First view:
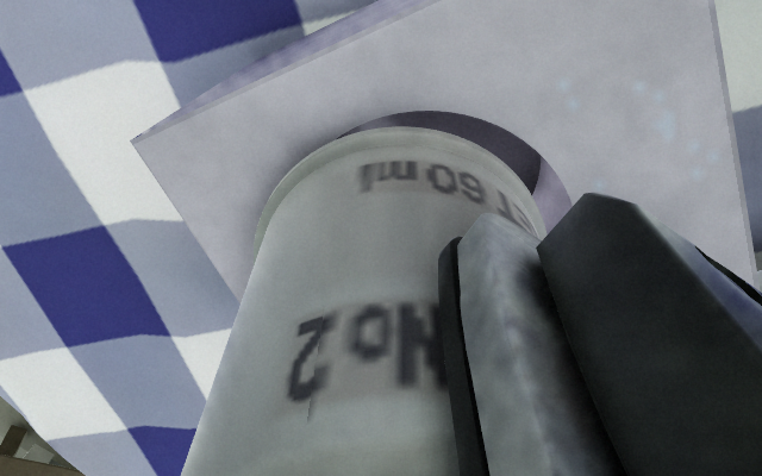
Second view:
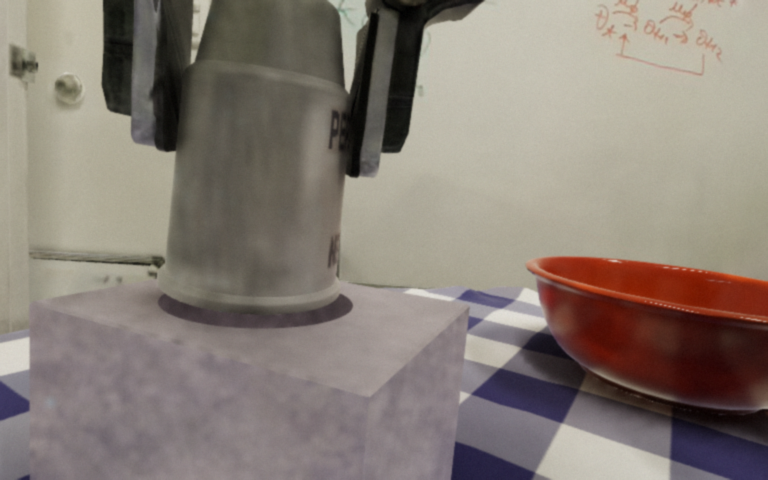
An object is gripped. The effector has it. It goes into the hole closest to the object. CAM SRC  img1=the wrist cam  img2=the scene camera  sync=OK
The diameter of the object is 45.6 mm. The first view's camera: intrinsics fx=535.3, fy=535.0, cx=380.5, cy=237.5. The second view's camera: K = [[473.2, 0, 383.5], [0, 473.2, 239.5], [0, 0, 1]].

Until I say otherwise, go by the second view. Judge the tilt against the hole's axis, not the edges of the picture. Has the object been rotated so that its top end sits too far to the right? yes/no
yes

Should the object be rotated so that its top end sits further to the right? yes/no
no

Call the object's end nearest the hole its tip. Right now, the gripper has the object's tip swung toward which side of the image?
Left

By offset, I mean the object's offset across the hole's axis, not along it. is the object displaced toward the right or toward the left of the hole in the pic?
toward the left

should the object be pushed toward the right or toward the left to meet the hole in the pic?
toward the right

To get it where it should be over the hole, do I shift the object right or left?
right

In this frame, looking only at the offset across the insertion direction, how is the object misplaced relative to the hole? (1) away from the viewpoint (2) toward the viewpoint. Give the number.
1

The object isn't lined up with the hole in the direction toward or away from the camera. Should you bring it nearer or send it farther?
Nearer

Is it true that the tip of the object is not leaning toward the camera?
Yes

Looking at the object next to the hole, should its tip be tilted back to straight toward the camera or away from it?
Its tip should be tilted back toward the camera.
